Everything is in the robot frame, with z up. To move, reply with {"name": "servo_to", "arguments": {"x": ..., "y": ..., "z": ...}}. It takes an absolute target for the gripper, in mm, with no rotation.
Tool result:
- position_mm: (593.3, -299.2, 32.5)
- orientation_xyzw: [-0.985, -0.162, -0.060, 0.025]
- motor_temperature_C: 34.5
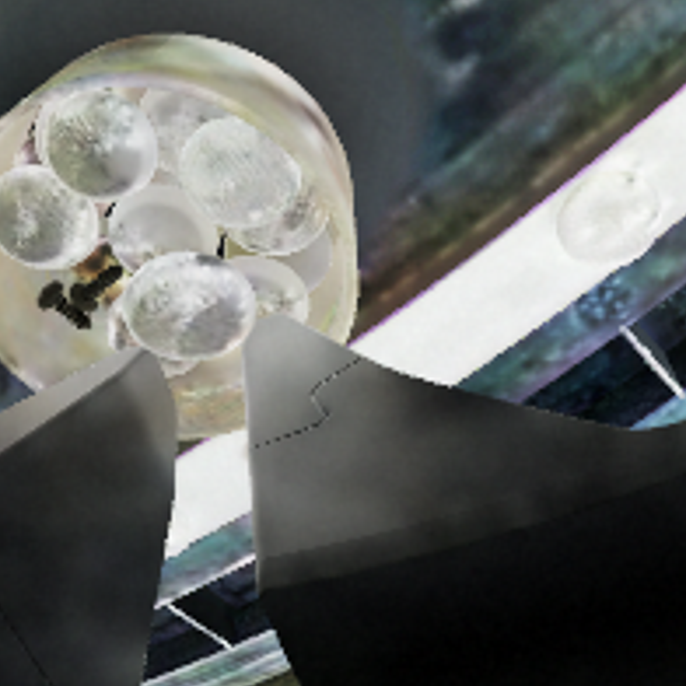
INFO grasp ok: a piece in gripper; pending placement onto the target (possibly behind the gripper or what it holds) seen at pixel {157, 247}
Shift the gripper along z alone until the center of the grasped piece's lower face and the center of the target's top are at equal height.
{"name": "servo_to", "arguments": {"x": 593.3, "y": -299.2, "z": 14.6}}
